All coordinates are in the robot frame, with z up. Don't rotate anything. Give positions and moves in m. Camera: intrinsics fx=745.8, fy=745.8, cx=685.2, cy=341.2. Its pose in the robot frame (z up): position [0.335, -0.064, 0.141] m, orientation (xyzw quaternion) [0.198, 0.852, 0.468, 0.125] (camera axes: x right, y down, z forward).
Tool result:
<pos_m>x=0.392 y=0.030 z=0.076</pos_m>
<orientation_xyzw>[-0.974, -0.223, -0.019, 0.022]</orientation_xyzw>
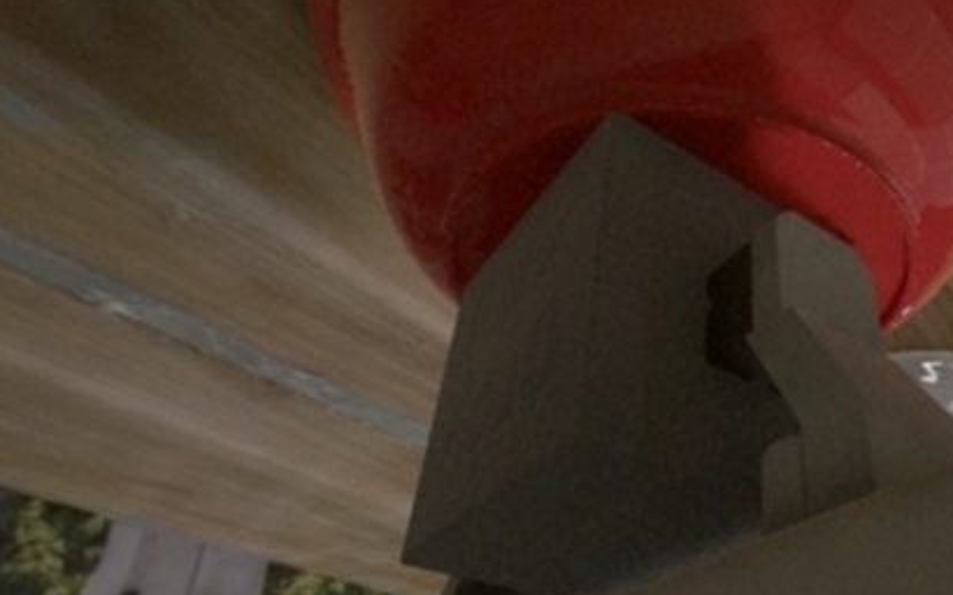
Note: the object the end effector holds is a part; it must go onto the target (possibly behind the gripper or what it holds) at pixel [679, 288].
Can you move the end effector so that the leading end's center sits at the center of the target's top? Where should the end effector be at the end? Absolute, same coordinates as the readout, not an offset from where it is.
x=0.392 y=0.039 z=0.073
